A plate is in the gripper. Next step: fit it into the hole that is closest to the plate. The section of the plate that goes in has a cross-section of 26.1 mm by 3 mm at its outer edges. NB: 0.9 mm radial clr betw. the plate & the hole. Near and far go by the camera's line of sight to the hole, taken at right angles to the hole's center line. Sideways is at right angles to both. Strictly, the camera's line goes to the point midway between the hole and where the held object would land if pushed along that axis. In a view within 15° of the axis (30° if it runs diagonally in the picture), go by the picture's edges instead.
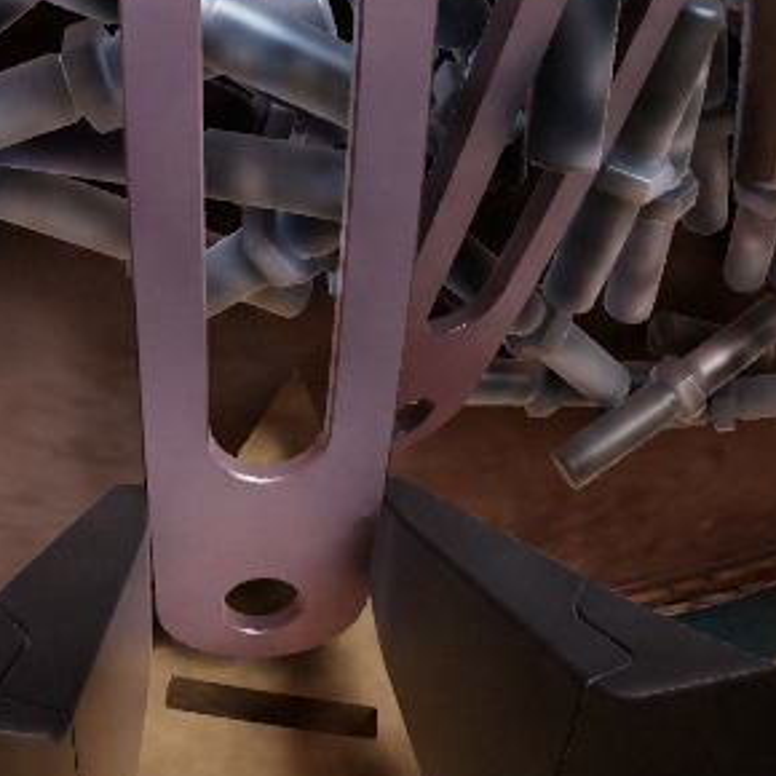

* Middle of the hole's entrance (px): [273, 708]
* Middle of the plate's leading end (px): [258, 650]
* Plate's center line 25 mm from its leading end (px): [265, 504]
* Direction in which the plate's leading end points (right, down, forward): [0.01, 0.83, 0.56]
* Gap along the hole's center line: 4 mm
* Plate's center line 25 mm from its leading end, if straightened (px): [309, 543]
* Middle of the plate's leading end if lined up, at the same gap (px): [280, 697]

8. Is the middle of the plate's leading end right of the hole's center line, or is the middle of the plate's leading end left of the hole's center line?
Left

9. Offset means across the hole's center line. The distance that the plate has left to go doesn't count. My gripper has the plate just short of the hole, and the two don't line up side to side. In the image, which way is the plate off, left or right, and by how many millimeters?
Left, 5 mm

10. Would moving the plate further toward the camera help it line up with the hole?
Yes

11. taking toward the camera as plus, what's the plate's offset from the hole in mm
-5 mm

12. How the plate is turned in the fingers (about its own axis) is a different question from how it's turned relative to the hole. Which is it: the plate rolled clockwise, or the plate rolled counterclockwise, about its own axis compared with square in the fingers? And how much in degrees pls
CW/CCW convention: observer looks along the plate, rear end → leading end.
1.3° clockwise

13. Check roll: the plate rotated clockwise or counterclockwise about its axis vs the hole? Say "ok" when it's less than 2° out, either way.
Counterclockwise

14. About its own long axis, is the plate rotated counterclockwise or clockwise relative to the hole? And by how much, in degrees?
6.8° counterclockwise

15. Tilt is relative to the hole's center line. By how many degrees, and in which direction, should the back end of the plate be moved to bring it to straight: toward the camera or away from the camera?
6.8°, toward the camera

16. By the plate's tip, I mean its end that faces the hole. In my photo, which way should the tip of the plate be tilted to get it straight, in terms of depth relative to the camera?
Away from the camera
